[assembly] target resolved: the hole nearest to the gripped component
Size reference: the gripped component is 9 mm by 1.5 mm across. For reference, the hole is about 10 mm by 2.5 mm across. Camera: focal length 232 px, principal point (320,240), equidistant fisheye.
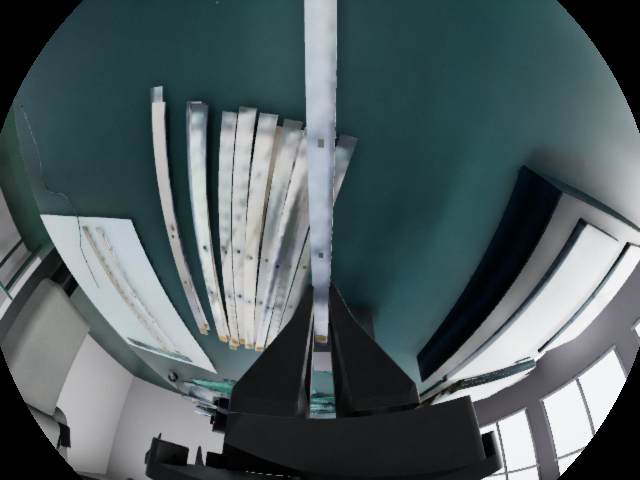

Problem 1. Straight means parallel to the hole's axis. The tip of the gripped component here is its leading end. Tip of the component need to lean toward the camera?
Yes

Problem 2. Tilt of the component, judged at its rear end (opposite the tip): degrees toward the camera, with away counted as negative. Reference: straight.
3°

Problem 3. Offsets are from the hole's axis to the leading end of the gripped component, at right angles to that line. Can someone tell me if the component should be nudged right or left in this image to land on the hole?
It should be nudged right.
